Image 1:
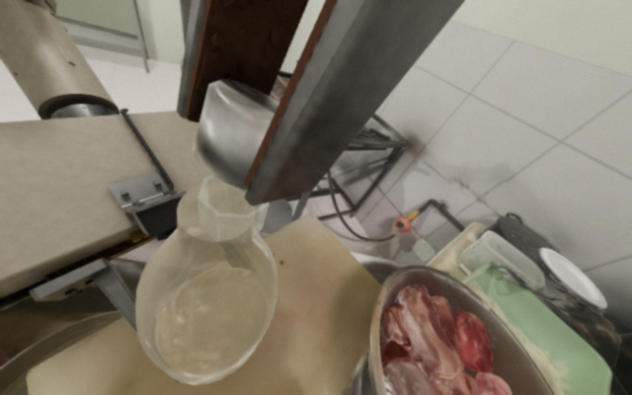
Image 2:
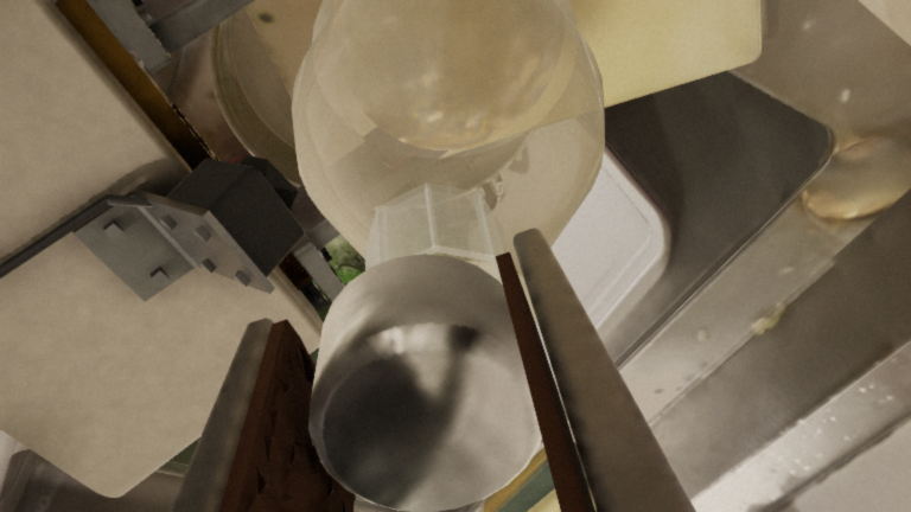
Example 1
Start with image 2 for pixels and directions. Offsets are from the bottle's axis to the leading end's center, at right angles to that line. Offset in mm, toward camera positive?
2.8 mm

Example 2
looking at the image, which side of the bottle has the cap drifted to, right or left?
left

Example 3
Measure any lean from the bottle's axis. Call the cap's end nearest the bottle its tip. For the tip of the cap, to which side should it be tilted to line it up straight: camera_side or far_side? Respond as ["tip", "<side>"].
["tip", "camera_side"]
